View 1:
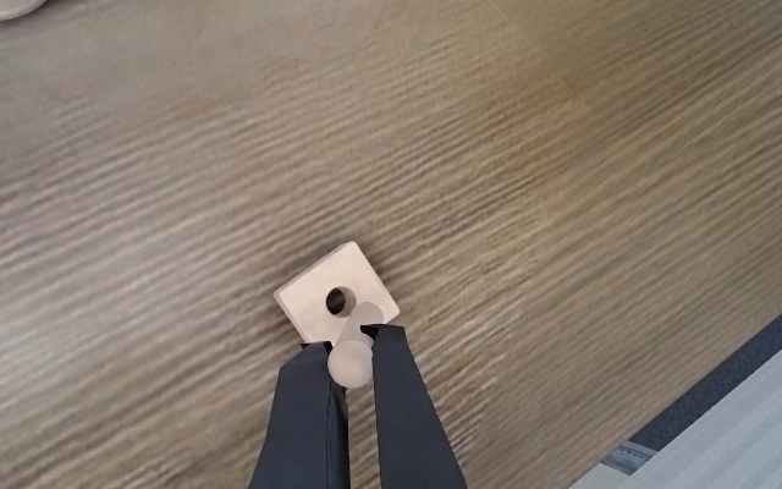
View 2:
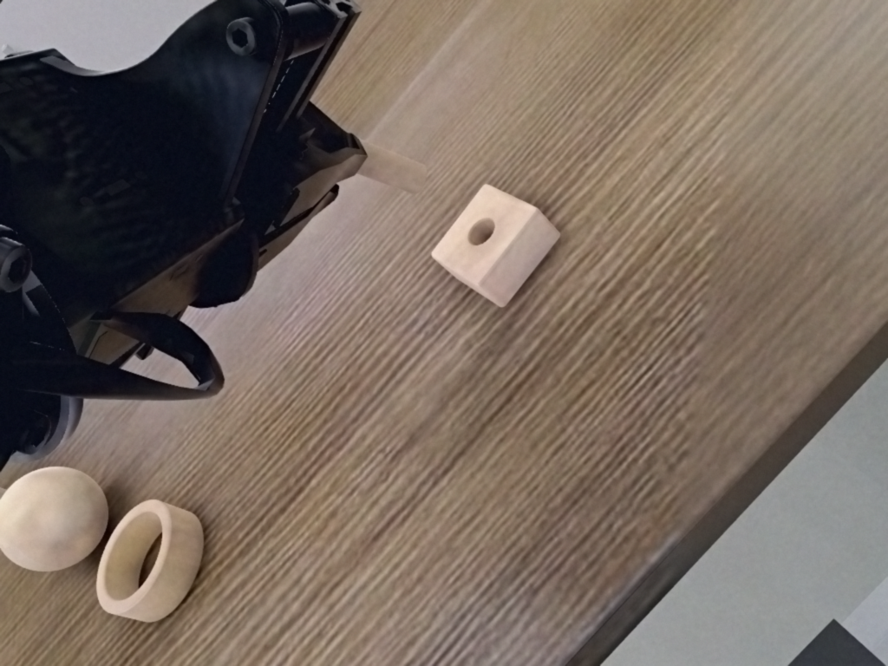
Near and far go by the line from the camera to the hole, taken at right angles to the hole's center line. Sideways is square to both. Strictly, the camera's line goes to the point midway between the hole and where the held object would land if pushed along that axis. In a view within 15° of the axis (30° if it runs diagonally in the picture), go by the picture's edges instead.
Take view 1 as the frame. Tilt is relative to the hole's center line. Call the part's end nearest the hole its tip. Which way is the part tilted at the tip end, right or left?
Right
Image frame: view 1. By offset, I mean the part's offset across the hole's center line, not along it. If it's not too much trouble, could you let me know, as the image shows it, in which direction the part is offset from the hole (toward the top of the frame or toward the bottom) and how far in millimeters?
Toward the bottom of the frame, 3.7 mm
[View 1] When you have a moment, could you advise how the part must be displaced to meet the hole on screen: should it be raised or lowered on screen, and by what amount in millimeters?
Raised, 3.7 mm
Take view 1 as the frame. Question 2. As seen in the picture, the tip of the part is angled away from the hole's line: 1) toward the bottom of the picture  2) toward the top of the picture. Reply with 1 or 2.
2
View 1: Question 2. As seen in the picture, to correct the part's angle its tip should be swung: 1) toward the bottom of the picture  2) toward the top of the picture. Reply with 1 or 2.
1
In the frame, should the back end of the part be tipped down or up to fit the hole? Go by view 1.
up
